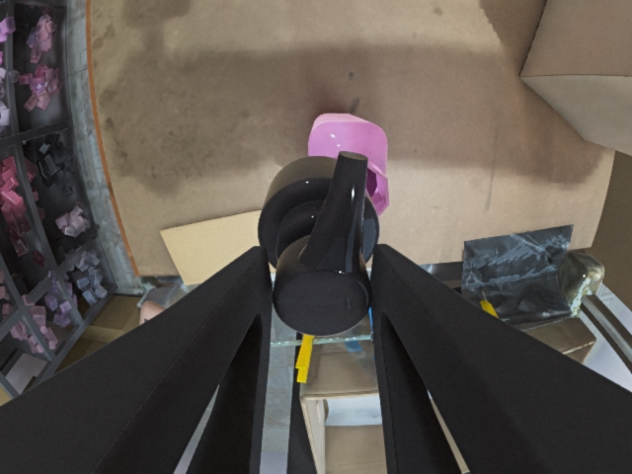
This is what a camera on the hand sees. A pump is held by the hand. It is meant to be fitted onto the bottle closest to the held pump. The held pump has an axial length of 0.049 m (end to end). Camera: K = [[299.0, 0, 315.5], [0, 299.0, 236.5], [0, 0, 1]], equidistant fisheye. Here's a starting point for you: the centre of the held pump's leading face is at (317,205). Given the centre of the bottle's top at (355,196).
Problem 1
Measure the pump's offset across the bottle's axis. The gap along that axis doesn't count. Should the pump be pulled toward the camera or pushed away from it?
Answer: pushed
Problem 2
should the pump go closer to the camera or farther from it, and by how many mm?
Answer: farther from the camera, 6.5 mm
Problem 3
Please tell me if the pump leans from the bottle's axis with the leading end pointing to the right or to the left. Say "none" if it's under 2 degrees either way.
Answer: none
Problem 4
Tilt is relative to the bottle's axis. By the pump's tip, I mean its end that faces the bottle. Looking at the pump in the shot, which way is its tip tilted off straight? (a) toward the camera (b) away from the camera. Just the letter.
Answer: a
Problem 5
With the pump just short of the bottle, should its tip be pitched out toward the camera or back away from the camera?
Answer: Back away from the camera
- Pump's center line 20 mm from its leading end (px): (319,234)
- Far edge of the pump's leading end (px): (326,247)
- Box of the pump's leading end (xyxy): [266, 156, 367, 247]
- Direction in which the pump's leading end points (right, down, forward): [-0.02, -0.51, 0.86]
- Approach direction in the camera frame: [0.00, -0.45, 0.89]
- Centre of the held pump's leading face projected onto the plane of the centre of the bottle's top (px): (317,188)
